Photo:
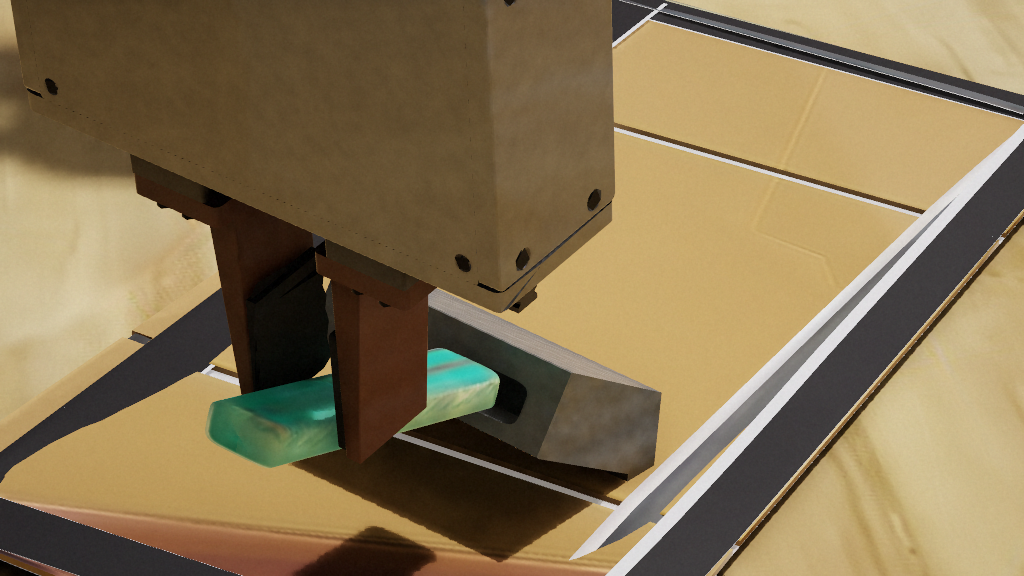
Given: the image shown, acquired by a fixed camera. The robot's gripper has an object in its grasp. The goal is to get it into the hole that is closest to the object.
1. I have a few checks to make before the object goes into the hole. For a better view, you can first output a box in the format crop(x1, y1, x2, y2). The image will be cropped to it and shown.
crop(290, 190, 630, 530)
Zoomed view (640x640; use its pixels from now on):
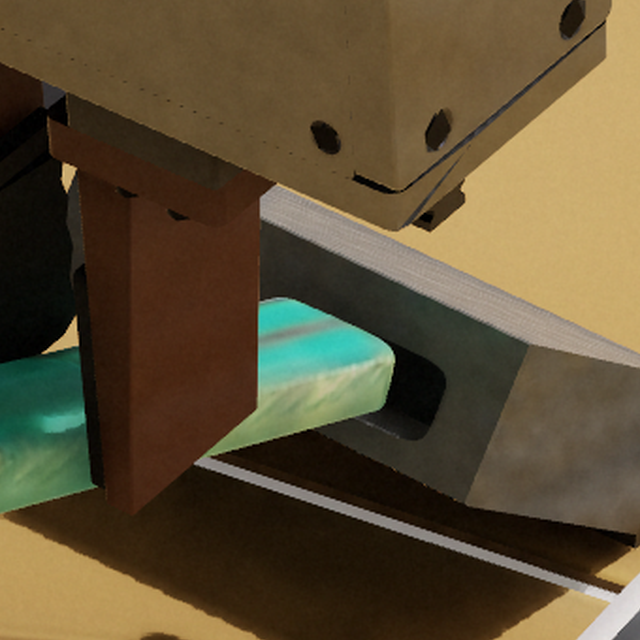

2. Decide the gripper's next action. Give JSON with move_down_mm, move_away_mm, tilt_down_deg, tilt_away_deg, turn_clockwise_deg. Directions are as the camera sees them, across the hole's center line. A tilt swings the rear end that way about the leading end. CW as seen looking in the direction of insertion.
{"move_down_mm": 2.7, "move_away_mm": -1.8, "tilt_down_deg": -15, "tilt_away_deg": -3, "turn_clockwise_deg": 0}

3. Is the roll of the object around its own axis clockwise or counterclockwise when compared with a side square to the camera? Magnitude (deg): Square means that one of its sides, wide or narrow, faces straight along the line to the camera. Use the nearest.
clockwise, 34°
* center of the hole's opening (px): x=371, y=379
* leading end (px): x=333, y=352
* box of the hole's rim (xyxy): [297, 318, 446, 440]
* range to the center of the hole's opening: 83.3 cm
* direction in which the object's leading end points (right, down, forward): [0.55, -0.12, 0.82]
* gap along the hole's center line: 9.2 mm
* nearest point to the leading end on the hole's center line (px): x=339, y=373
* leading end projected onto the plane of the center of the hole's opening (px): x=364, y=358
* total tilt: 15°
